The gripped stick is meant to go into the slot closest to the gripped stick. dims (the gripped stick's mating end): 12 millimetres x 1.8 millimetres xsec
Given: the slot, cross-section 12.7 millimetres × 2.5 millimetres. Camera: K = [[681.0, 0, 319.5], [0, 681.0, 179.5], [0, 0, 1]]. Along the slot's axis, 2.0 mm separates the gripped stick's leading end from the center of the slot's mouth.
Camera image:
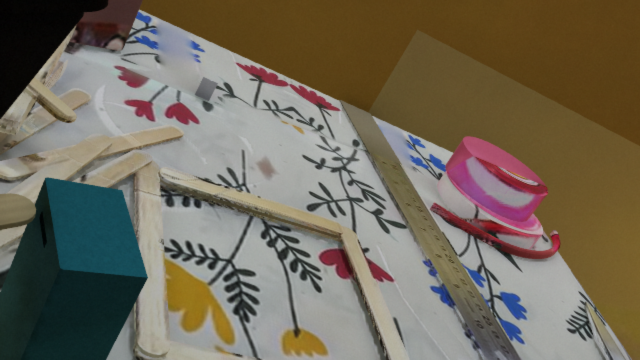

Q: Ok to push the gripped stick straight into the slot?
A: No. Swing the gripped stick's tail end 18° up in the image and 9° farther from the camera, pivoting on its leading end. Move the gripped stick 6 mm down in the image and 6 mm closer to the camera. Then guide it straight in.
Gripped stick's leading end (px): (33, 206)
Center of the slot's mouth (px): (43, 229)
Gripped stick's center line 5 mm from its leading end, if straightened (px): (14, 203)
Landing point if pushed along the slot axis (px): (41, 207)
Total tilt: 20°
